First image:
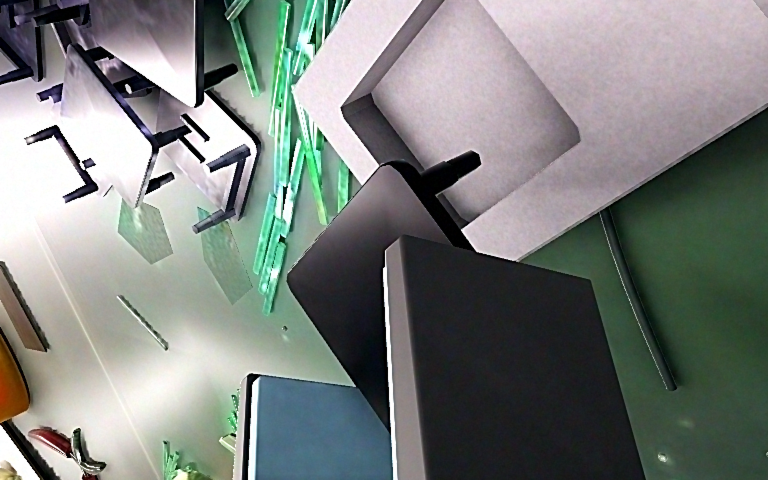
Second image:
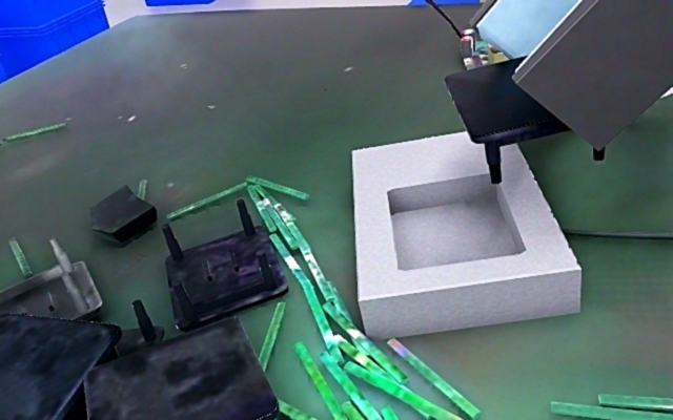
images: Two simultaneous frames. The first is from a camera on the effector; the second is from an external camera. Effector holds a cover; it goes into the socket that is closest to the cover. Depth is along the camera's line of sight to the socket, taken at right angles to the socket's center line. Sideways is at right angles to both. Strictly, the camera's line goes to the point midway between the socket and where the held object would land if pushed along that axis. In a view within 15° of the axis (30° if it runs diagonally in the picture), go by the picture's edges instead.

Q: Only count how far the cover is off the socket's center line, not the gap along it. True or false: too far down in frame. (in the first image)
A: True
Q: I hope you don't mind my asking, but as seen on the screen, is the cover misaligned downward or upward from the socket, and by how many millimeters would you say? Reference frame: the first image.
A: Downward, 25.9 mm
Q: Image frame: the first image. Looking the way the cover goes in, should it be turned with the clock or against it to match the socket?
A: With it
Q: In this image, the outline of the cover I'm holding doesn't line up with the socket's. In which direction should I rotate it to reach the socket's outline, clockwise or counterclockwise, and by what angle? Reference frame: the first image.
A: Clockwise, 2°.
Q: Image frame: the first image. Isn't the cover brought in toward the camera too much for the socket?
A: Yes
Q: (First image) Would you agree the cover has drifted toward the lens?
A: Yes
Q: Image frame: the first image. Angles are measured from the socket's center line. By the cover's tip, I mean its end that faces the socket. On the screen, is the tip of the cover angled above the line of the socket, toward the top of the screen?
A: No
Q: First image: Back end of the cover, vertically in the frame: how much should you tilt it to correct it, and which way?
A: 3°, down
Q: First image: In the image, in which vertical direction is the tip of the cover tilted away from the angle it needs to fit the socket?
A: Down
